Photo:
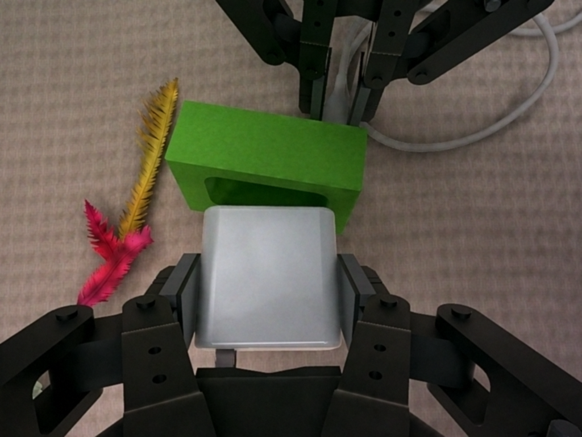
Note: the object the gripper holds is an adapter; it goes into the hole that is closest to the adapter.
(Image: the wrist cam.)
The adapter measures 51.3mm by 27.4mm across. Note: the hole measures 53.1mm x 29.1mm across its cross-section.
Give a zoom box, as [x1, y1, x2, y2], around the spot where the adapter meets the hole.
[100, 80, 450, 430]
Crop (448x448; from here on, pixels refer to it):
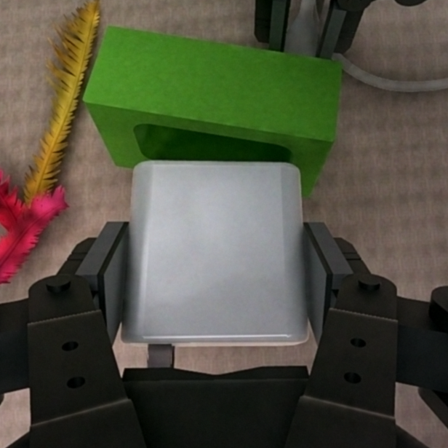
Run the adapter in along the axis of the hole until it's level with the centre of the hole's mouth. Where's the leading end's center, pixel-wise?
(222, 149)
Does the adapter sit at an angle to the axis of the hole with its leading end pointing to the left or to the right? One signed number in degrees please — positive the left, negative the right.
10
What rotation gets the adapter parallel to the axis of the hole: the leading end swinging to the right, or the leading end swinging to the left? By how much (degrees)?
right, 10 deg
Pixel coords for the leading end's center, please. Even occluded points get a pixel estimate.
(217, 175)
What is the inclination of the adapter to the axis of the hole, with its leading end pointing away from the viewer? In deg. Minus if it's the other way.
-1
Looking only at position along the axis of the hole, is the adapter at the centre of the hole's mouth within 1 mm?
no
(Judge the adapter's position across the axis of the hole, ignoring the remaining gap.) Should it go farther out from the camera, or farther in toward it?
Farther out from the camera, 5 mm.
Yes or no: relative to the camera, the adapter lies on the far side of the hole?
No
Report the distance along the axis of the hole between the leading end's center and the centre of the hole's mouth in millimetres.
10 mm
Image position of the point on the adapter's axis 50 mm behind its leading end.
(215, 338)
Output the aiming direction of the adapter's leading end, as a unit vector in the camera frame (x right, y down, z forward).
[-0.01, -0.93, 0.36]
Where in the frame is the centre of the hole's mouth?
(213, 154)
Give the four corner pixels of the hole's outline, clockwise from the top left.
(129, 120), (296, 147), (285, 183), (143, 160)
